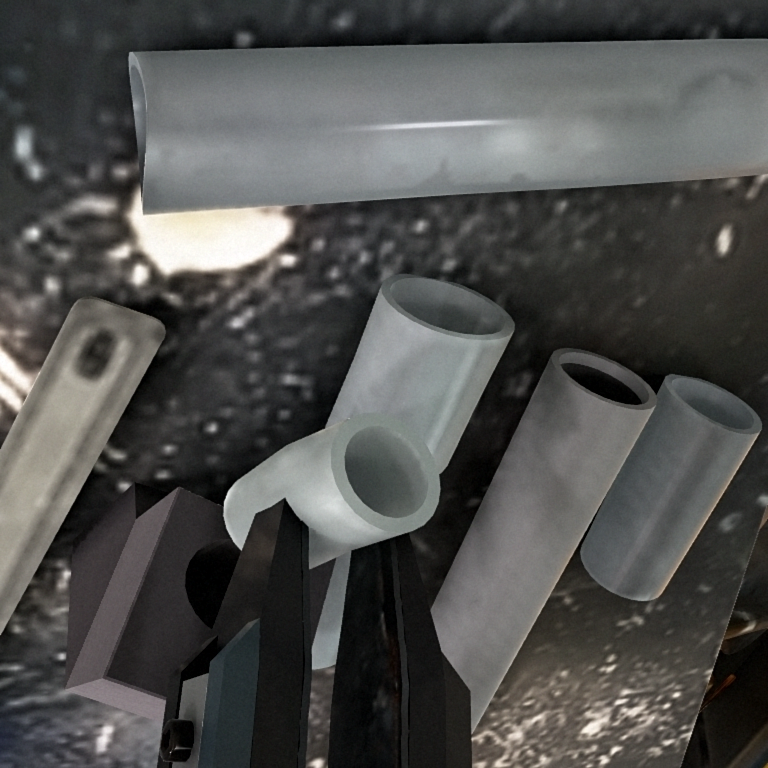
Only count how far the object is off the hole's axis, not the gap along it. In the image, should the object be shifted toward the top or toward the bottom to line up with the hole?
Toward the bottom
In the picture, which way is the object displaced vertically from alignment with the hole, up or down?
Up
